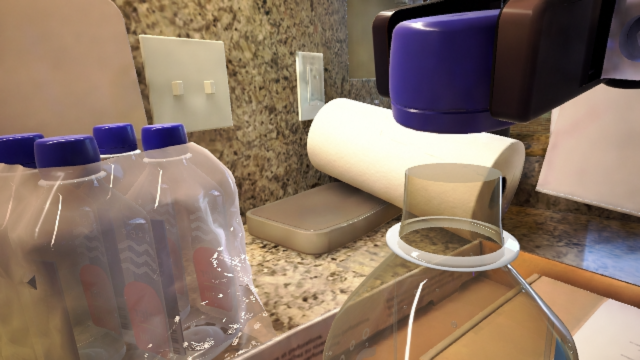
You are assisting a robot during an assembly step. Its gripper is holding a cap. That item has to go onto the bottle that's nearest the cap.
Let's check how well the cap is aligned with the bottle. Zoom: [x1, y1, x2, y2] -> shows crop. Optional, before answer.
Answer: [360, 0, 620, 260]
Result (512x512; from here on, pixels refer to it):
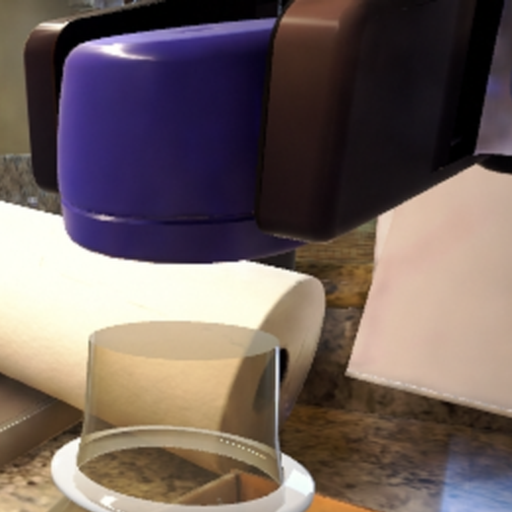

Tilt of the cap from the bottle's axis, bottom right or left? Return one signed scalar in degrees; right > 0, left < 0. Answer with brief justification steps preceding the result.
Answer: Bottom at (188, 226)
20 mm back along its center line: (196, 48)
If it were straight, that would be at (195, 49)
The difference has a component of 0.6 px right
At about 9.62 px/mm, that's 0.6 / 9.62 = 0.1 mm
Its top leans asin(0.1 / 20) = 0° that way
Answer: 0

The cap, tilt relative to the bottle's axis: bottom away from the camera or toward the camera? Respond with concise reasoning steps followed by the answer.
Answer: If it were straight, the cap would be seen about 85° from end-on
It's seen about 74° from end-on
Its top leans 85 - 74 = 11° toward the camera, so its bottom points away from the camera
Answer: away

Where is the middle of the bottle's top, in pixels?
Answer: (180, 337)

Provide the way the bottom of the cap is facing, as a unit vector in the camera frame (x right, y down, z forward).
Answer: [0.11, 0.90, 0.42]

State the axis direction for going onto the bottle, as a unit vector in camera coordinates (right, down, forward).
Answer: [0.05, 0.97, 0.24]

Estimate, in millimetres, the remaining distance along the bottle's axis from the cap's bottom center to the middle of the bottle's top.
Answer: 14.4 mm

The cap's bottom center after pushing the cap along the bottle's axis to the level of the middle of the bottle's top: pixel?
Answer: (184, 342)
